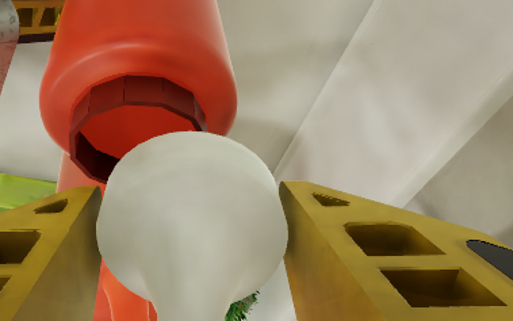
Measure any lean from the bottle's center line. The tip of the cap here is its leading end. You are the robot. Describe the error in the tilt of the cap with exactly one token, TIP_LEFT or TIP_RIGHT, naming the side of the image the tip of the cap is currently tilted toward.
TIP_RIGHT

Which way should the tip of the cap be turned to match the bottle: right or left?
Left

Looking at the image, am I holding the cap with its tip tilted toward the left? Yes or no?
No

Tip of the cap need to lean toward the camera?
Yes

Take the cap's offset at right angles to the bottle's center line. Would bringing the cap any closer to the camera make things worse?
No

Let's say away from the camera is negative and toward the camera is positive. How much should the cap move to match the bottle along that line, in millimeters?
+5 mm

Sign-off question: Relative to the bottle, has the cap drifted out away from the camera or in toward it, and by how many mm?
Out away from the camera, 5 mm

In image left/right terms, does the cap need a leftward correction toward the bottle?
Yes

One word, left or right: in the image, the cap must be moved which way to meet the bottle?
left

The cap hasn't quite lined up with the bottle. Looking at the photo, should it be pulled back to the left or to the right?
It should be pulled back to the left.
